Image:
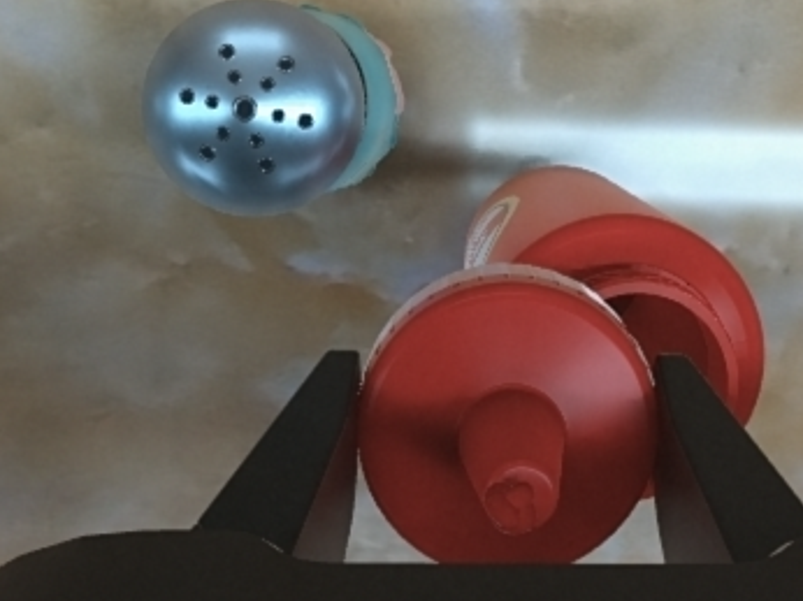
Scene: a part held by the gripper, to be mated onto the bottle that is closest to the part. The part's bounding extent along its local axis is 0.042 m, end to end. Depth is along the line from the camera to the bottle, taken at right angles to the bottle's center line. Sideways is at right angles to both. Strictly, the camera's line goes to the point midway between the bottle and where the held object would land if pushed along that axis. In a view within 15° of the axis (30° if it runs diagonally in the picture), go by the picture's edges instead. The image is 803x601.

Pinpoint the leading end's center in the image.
(504, 402)
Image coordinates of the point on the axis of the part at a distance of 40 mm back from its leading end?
(522, 508)
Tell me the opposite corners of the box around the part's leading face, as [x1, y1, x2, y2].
[362, 262, 643, 539]
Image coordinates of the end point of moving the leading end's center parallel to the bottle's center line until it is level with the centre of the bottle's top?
(501, 388)
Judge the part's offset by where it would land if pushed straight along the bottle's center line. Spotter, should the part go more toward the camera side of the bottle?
No
